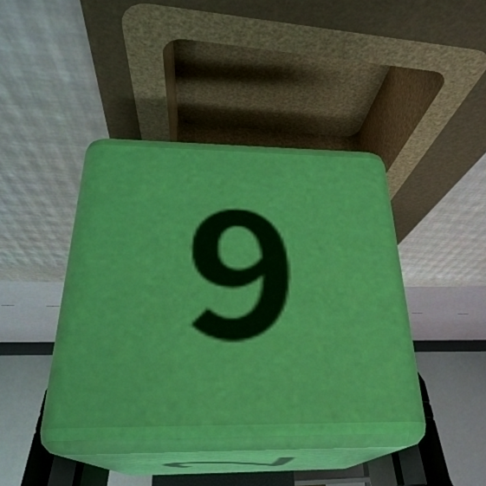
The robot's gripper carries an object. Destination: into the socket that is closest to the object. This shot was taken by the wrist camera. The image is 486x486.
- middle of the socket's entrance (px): (289, 143)
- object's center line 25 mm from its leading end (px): (239, 291)
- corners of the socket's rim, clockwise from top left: (163, 37), (457, 69), (363, 207), (169, 196)
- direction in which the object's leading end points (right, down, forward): [-0.04, -0.91, 0.42]
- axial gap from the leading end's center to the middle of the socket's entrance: 26.4 mm
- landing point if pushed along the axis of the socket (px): (238, 144)

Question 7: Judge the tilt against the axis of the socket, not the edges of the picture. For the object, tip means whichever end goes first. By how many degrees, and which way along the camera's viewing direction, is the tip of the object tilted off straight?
4° away from the camera

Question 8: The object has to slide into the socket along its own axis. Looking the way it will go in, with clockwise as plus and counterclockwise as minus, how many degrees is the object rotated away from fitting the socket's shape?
-4°

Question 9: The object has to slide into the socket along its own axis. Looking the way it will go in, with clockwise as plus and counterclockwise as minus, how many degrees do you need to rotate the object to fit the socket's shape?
+4°

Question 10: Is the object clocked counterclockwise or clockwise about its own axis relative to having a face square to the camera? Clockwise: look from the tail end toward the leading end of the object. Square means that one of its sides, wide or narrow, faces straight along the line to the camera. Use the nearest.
clockwise

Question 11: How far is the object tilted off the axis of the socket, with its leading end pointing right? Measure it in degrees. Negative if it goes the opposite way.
0

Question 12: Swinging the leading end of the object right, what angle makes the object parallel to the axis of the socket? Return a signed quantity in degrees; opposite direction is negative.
0
